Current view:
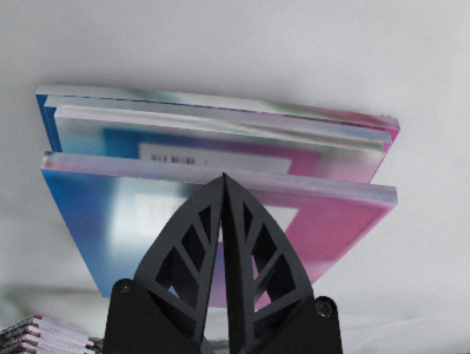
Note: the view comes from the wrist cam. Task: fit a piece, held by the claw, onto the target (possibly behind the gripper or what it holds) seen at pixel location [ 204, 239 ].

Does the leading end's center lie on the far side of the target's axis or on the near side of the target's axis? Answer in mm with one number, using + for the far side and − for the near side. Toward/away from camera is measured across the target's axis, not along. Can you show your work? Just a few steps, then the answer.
Leading end at (204,254), target at (204,239)
Gap along the axis ≈ 16.2 mm
Pushed straight on, it lands at (206,230)
Its miss has a component of 9.2 px to the near side
Scale that way ≈ 0.81 px/mm
Offset = 9.2 / 0.81 = 11.4 mm
=> -11.4
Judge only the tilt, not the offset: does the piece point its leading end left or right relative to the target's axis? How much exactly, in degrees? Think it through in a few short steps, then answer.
Leading end at (204,254)
10 mm back along its center line: (203,271)
If it were straight, that would be at (203,270)
The difference has a component of 0.2 px right
At about 1.77 px/mm, that's 0.2 / 1.77 = 0.1 mm
Its rear end leans asin(0.1 / 10) = 1° that way, so its leading end points left
=> 1 deg left
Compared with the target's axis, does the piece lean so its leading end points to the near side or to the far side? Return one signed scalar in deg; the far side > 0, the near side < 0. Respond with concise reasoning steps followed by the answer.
Leading end at (204,254)
10 mm back along its center line: (203,271)
If it were straight, that would be at (203,270)
The difference has a component of 0.9 px to the far side
At about 0.74 px/mm, that's 0.9 / 0.74 = 1.2 mm
Its rear end leans asin(1.2 / 10) = 7° that way, so its leading end points to the near side
=> -7
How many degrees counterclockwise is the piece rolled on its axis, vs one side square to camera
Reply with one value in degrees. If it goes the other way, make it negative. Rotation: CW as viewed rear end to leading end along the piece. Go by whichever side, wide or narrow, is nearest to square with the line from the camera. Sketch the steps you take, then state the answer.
Across its leading end, its midline runs from (83,242) to (322,263)
Square to the camera, that would run from (84,245) to (324,260)
So it's rolled about 4° clockwise
=> -4
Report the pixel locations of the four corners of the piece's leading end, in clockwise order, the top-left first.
(44,151), (396,186), (282,301), (104,287)
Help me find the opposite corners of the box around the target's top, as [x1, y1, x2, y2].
[53, 115, 385, 303]
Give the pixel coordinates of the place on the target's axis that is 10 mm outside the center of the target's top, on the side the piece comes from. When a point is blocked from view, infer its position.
(203,253)
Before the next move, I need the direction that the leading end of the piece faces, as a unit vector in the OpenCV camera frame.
[0.03, -0.89, 0.45]
